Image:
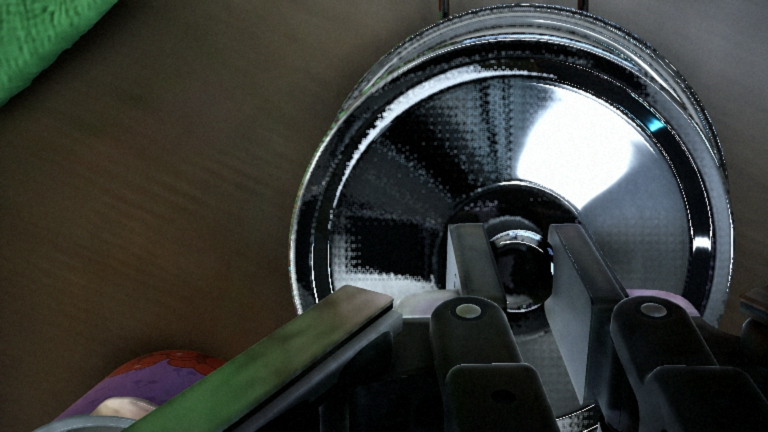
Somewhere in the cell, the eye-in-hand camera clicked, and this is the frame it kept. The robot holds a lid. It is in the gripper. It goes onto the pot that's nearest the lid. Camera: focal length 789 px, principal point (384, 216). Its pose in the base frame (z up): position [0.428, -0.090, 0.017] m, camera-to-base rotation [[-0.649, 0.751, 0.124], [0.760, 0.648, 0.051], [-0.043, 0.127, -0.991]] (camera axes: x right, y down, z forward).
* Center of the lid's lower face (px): (509, 258)
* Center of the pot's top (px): (518, 215)
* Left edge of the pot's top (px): (310, 214)
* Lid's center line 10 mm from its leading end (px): (516, 270)
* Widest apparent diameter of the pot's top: 421 px
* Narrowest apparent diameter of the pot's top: 410 px
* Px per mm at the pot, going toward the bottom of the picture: 4.1
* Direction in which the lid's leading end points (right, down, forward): [0.00, -0.20, 0.98]
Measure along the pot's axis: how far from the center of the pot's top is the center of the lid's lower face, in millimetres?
Can't tell exactly when looking along the axis: about 7 to 27 mm. A side view would settle it.
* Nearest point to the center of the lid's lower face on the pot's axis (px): (526, 223)
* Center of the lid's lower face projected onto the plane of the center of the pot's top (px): (503, 248)
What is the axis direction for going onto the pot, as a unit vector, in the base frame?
[0.00, 0.00, -1.00]
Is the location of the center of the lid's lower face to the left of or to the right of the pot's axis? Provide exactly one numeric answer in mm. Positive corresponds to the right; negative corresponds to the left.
-3.7
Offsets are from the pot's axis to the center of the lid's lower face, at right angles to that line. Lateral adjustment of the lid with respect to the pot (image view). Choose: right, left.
Right
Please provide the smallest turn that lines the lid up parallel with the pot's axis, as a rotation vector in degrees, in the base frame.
[4, -2, 0]
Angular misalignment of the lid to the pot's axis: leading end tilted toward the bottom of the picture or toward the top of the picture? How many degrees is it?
4 degrees up
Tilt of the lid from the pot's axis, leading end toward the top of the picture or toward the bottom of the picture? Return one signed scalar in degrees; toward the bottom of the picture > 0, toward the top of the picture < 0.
-4
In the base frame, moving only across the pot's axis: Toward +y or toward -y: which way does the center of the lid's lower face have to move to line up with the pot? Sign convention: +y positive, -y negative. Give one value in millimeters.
-2.3
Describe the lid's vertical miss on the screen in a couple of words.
Too far down
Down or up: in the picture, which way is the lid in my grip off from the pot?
down
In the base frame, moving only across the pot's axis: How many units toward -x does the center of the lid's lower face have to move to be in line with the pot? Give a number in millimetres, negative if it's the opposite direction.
+8.4
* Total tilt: 5 degrees
